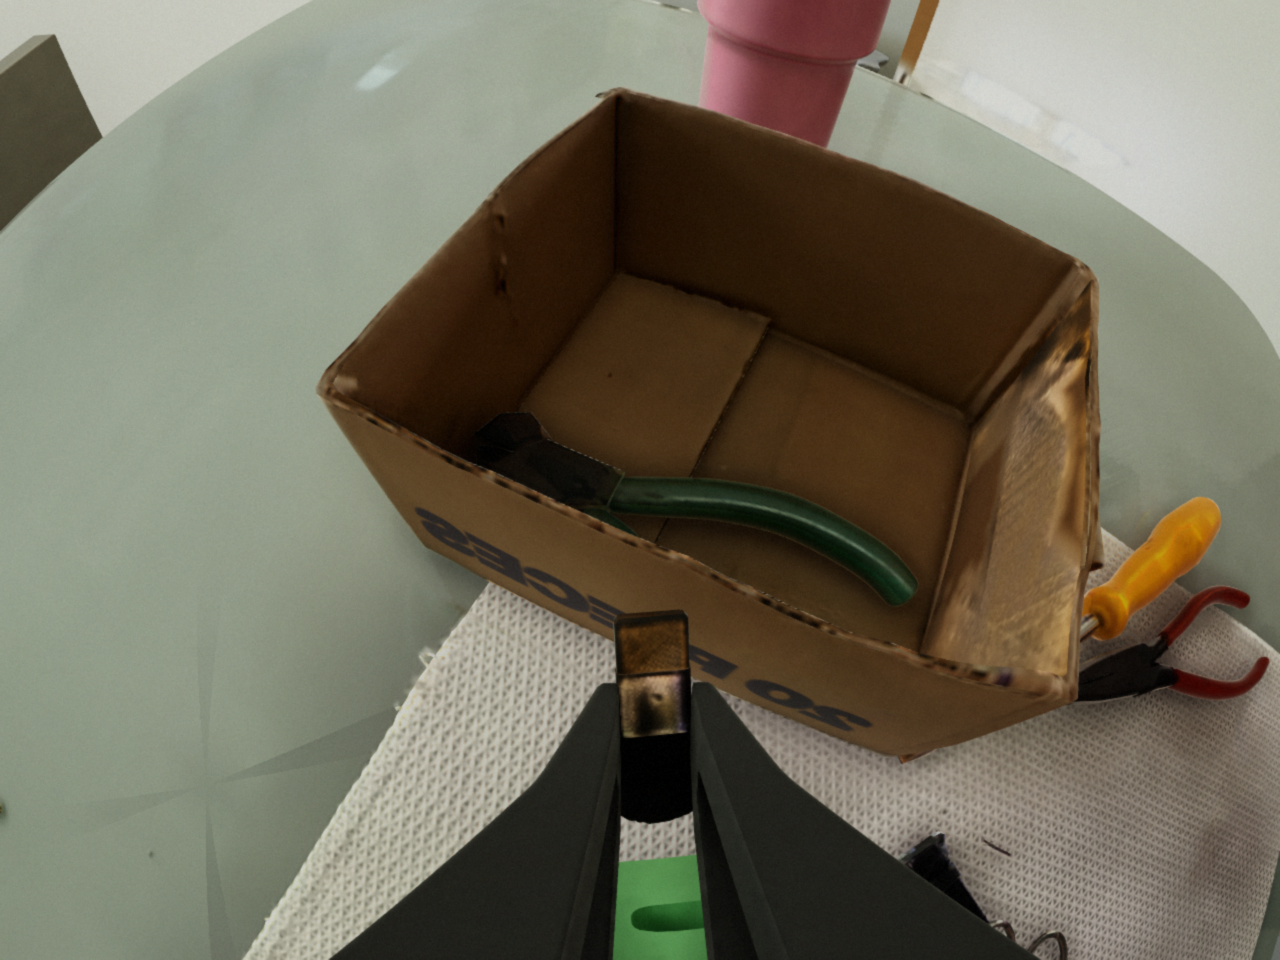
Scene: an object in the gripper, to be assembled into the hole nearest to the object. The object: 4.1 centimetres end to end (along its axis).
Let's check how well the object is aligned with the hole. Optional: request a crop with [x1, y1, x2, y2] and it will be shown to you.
[450, 520, 890, 960]
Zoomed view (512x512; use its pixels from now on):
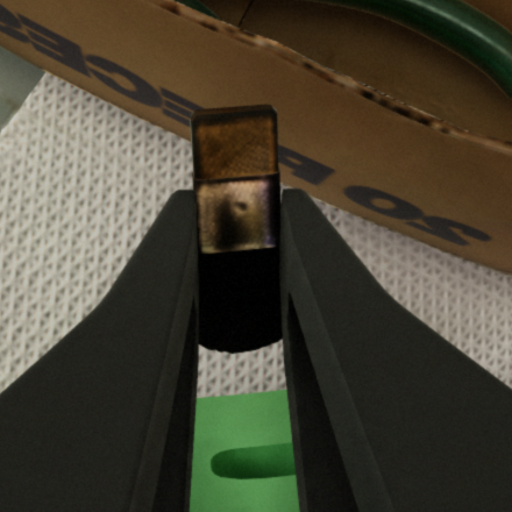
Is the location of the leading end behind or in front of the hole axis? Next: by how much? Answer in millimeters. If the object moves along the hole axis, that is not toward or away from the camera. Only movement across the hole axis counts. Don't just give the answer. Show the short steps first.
Leading end at [243, 346], hole at [276, 460]
Gap along the axis ≈ 25.8 mm
Pushed straight in, it lands at [243, 455]
Its miss has a component of 5.3 px away from the viewer
Scale that way ≈ 3.86 px/mm
Offset = 5.3 / 3.86 = 1.4 mm
Answer: behind, 1.4 mm
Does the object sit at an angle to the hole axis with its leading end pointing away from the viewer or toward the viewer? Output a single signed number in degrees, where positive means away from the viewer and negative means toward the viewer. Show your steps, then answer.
If it were straight, the object would be seen about 52° from end-on
It's seen about 52° from end-on
Its rear end leans 52 - 52 = 0°
Answer: 0
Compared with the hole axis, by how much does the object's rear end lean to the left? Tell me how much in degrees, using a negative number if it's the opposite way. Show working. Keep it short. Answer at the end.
Leading end at [243, 346]
30 mm back along its center line: [236, 180]
If it were straight, that would be at [242, 179]
The difference has a component of 5.3 px to the left
At about 7.06 px/mm, that's 5.3 / 7.06 = 0.8 mm
Its rear end leans asin(0.8 / 30) = 2° that way, so its leading end points to the right
Answer: 2
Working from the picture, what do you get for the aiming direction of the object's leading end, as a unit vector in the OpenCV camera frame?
[0.04, 0.99, 0.14]
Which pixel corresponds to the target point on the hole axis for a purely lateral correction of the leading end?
[279, 351]
